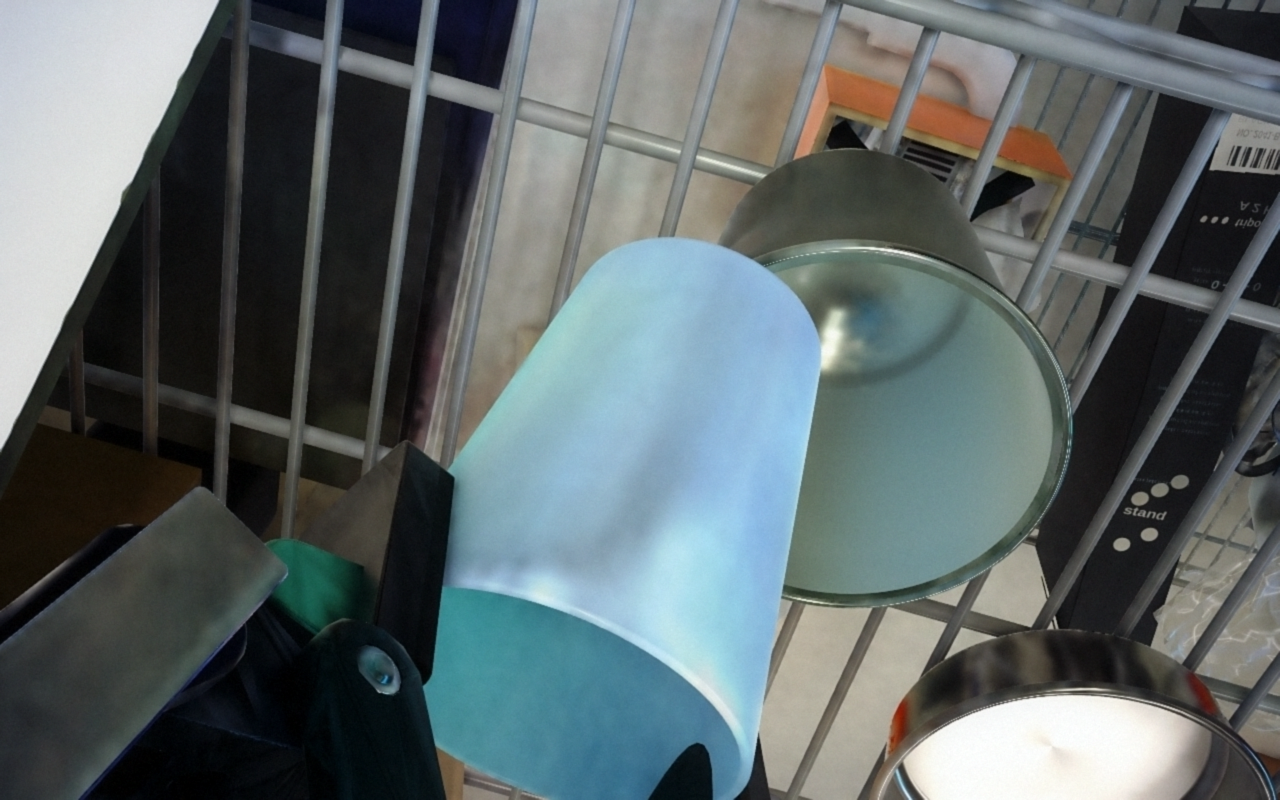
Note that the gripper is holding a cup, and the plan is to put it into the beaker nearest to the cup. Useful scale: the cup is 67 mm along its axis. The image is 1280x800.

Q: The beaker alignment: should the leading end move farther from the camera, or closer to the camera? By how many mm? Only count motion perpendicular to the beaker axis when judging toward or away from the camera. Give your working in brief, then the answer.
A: Leading end at (698, 333), beaker at (844, 444)
Gap along the axis ≈ 10.6 mm
Pushed straight in, it lands at (704, 301)
Its miss has a component of 129.1 px closer to the camera
Scale that way ≈ 5.14 px/mm
Offset = 129.1 / 5.14 = 25.1 mm
Answer: 25.1 mm farther
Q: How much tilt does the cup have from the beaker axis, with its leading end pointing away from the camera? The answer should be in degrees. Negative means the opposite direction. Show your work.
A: Leading end at (698, 333)
50 mm back along its center line: (593, 596)
If it were straight, that would be at (655, 532)
The difference has a component of 85.1 px farther from the camera
At about 6.16 px/mm, that's 85.1 / 6.16 = 13.8 mm
Its rear end leans asin(13.8 / 50) = 16° that way, so its leading end points closer to the camera
Answer: -16
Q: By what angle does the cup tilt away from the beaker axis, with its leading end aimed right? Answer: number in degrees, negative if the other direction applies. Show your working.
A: Leading end at (698, 333)
50 mm back along its center line: (593, 596)
If it were straight, that would be at (655, 532)
The difference has a component of 64.3 px left
At about 7.94 px/mm, that's 64.3 / 7.94 = 8.1 mm
Its rear end leans asin(8.1 / 50) = 9° that way, so its leading end points right
Answer: 9
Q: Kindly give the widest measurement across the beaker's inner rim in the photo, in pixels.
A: 426
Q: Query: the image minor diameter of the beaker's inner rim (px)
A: 348
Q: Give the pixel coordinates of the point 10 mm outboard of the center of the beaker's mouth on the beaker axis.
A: (844, 478)
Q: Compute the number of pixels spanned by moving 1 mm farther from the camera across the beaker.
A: 4.9
